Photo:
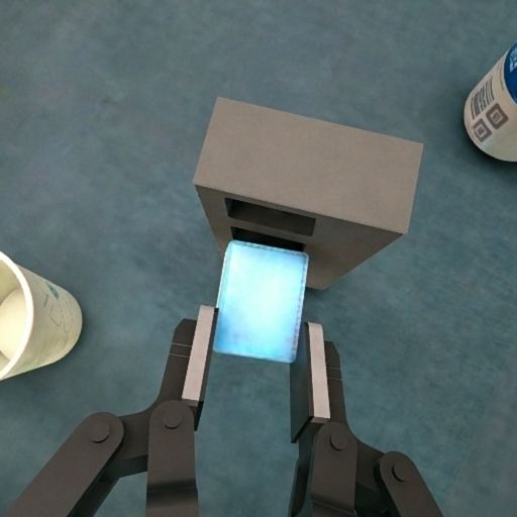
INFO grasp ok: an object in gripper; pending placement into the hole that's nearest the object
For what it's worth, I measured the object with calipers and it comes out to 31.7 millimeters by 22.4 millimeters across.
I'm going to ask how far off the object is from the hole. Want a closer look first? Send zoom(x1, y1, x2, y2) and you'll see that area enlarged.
zoom(180, 170, 380, 370)
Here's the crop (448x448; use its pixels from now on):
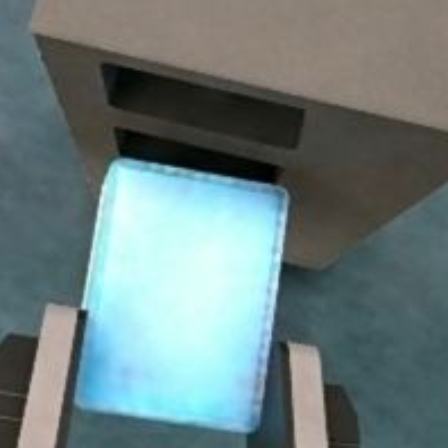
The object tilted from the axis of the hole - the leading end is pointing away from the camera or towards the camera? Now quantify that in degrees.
0°
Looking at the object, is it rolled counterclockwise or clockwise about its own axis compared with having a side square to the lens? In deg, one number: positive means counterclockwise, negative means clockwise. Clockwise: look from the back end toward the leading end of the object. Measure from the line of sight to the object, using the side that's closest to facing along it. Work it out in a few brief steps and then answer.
Across its leading end, its midline runs from [108, 167] to [275, 197]
Square to the camera, that would run from [108, 169] to [277, 195]
So it's rolled about 8° clockwise
So: -8
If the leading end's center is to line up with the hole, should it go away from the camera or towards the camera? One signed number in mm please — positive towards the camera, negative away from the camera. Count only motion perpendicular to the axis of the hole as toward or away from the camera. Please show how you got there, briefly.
Leading end at [192, 182], hole at [196, 161]
Gap along the axis ≈ 6.1 mm
Pushed straight in, it lands at [200, 151]
Its miss has a component of 10.5 px towards the camera
Scale that way ≈ 1.26 px/mm
Offset = 10.5 / 1.26 = 8.3 mm
So: -8.3
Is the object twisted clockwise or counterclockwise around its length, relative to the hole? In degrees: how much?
Clockwise, 8°
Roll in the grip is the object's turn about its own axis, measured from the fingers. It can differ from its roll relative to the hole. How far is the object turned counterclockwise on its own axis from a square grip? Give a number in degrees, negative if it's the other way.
-1
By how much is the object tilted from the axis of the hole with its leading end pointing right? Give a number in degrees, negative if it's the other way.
-5
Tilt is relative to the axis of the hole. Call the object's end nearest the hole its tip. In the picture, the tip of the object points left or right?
left
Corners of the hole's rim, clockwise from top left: [112, 125], [285, 167], [271, 192], [119, 155]
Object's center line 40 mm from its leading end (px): [159, 403]
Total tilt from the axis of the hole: 5°
